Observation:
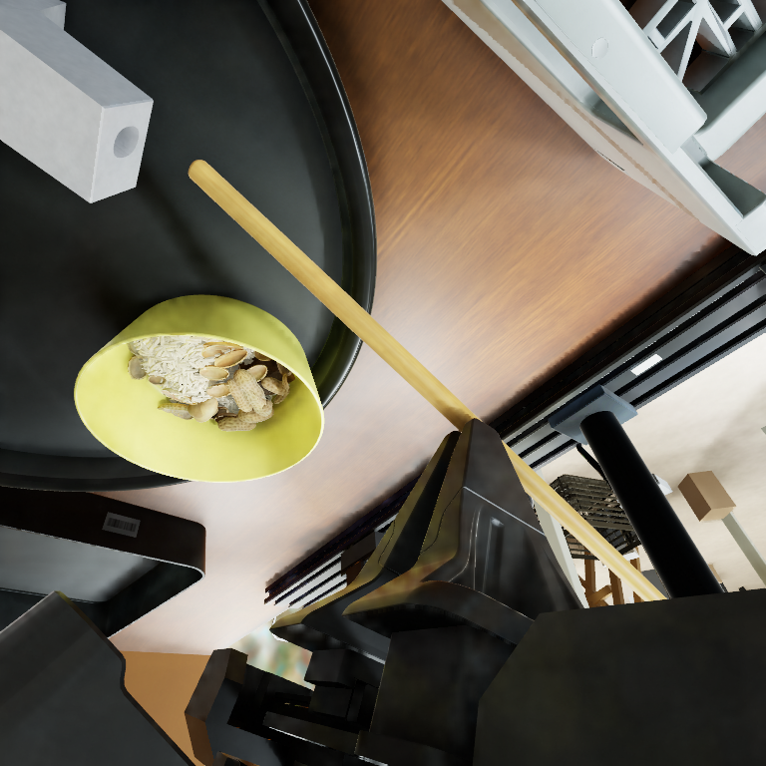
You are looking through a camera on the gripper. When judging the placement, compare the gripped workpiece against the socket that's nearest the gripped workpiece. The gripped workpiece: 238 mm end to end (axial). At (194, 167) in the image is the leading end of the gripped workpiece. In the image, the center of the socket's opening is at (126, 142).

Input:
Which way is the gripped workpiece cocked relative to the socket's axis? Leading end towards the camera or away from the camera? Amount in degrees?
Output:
7.7 degrees away

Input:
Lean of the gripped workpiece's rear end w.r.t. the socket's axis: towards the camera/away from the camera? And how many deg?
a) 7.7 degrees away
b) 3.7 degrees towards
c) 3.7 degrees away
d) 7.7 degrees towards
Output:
d

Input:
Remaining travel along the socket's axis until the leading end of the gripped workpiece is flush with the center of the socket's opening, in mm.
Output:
19.9 mm

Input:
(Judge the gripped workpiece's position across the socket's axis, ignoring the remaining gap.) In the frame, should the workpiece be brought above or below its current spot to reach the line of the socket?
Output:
Below

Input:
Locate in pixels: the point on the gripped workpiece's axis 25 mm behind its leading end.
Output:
(253, 222)

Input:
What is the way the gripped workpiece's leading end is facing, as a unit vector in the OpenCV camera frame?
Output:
[-0.73, -0.68, -0.06]

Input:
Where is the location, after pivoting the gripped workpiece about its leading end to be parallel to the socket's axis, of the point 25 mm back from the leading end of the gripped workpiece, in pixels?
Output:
(261, 217)

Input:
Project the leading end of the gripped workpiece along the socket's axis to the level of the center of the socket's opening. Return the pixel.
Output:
(138, 124)

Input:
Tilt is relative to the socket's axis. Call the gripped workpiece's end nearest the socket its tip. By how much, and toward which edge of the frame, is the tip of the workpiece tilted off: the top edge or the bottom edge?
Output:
6.3° toward the top edge

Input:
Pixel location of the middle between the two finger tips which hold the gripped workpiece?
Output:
(473, 434)

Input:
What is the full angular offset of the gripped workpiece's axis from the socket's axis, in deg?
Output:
9.9
